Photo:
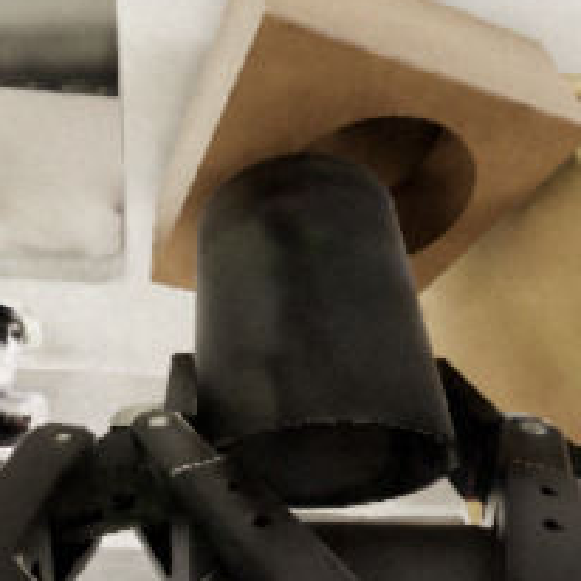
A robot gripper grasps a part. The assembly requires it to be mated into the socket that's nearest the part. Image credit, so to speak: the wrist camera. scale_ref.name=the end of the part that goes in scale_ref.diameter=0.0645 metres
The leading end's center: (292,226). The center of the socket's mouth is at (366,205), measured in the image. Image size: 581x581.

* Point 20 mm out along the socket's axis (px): (377,251)
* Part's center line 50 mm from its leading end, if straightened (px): (309,355)
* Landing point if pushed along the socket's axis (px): (292,222)
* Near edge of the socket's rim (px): (357,120)
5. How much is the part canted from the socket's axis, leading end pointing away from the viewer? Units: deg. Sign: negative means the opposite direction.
-1
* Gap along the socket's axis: 1.9 mm
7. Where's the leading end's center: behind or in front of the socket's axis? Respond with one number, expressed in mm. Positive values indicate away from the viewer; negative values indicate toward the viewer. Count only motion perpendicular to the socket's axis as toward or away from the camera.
0.5
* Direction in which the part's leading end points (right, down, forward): [0.01, -0.83, 0.56]
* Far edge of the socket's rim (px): (373,268)
